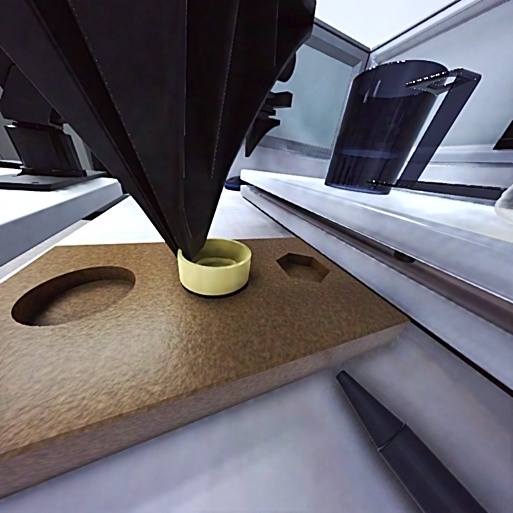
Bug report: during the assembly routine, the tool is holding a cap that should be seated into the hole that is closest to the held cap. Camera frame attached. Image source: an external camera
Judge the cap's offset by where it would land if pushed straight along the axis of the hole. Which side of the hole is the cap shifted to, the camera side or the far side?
The camera side, 2.1 mm.

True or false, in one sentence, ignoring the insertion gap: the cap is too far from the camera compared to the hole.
False, it is not too far from the camera.

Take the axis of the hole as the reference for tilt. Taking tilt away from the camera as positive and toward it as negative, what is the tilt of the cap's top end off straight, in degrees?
+2.3°

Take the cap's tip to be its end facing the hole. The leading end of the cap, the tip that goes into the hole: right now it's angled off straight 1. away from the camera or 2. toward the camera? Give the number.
2

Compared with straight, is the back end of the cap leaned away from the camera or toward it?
Away from the camera
